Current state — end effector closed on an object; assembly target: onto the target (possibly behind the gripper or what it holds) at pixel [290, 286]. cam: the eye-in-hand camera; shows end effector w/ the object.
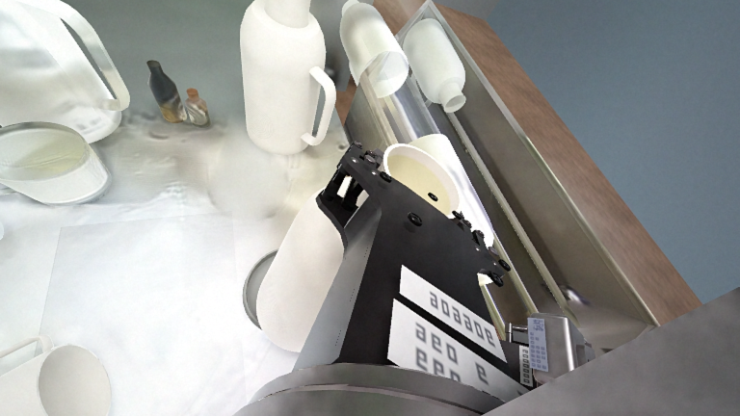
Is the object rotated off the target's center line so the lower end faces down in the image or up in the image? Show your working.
Lower end at (305, 299)
50 mm back along its center line: (316, 289)
If it were straight, that would be at (310, 294)
The difference has a component of 6.2 px up in the image
At about 0.81 px/mm, that's 6.2 / 0.81 = 7.7 mm
Its rear end leans asin(7.7 / 50) = 9° that way, so its lower end points down in the image
=> Down

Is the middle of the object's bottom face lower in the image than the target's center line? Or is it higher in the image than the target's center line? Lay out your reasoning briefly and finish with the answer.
Lower end at (305, 299), target at (290, 286)
Gap along the axis ≈ 16.2 mm
Pushed straight on, it lands at (304, 301)
Its miss has a component of 14.5 px down in the image
Scale that way ≈ 0.7 px/mm
Offset = 14.5 / 0.7 = 20.7 mm
=> Lower

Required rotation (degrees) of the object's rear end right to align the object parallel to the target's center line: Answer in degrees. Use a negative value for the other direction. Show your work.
Lower end at (305, 299)
50 mm back along its center line: (316, 289)
If it were straight, that would be at (310, 294)
The difference has a component of 5.0 px right
At about 0.78 px/mm, that's 5.0 / 0.78 = 6.4 mm
Its rear end leans asin(6.4 / 50) = 7° that way, so its lower end points left
=> -7

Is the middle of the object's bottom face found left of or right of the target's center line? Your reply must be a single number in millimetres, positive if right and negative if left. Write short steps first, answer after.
Lower end at (305, 299), target at (290, 286)
Gap along the axis ≈ 16.2 mm
Pushed straight on, it lands at (304, 301)
Its miss has a component of 16.3 px right
Scale that way ≈ 0.68 px/mm
Offset = 16.3 / 0.68 = 24.0 mm
=> 24.0

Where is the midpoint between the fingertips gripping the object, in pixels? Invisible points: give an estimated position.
(411, 186)

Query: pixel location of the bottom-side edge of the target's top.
(282, 332)

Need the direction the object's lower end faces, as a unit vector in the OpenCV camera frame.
[-0.46, 0.55, 0.69]
